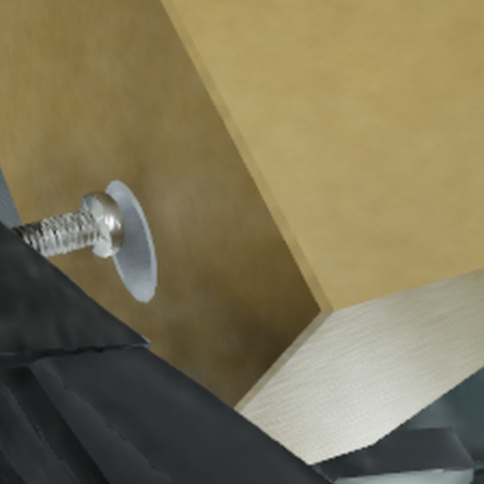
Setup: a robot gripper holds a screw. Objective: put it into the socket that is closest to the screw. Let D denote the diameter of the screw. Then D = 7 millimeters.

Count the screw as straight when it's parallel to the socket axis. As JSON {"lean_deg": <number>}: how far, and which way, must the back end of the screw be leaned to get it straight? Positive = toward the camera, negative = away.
{"lean_deg": -5}

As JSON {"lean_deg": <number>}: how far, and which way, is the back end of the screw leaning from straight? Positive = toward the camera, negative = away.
{"lean_deg": 5}

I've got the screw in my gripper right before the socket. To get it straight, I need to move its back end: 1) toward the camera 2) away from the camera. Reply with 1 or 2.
2

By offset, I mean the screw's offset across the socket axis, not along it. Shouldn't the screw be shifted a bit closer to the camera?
No

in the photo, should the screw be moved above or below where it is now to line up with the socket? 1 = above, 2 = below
2

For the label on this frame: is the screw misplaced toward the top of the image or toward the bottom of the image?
Top

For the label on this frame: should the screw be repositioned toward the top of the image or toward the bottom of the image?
Bottom
